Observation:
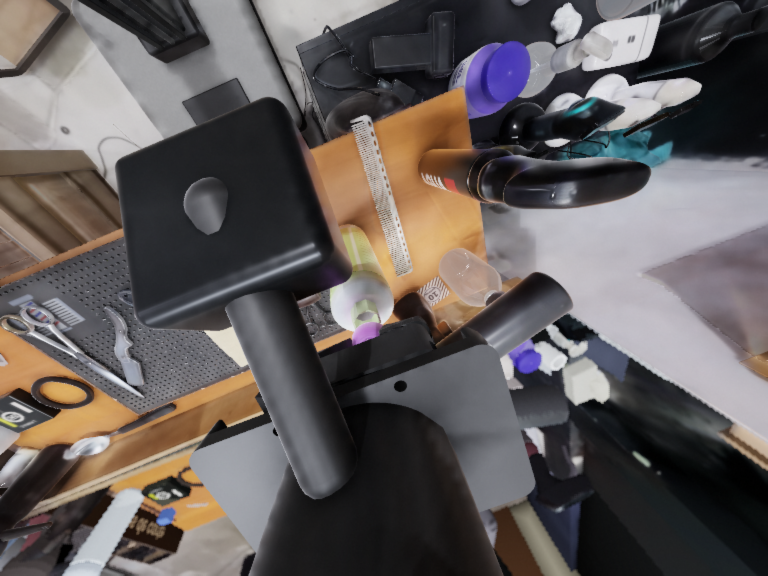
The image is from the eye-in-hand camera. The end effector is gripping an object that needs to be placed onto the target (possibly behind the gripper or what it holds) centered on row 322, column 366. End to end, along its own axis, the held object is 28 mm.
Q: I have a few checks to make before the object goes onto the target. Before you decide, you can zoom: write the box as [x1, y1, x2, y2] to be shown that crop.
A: [320, 280, 420, 380]
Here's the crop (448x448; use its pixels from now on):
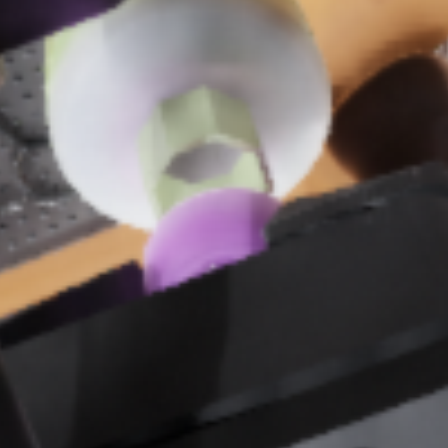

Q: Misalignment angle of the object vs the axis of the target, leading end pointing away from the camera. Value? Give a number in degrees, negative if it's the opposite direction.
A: 0

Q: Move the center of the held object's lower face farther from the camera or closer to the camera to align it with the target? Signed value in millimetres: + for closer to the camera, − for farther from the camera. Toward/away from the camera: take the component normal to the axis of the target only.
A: +8.8

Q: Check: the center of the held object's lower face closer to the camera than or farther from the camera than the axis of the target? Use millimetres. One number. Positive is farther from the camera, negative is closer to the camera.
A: +8.8

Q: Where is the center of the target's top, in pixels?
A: (210, 189)

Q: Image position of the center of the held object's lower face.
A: (225, 250)

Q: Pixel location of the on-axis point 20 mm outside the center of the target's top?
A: (228, 266)

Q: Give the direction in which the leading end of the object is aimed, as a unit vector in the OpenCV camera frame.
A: [-0.17, -0.48, 0.86]

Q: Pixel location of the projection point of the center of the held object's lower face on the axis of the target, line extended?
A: (215, 210)

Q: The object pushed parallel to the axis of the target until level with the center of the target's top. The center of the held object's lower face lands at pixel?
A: (220, 228)

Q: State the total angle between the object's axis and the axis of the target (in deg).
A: 1°
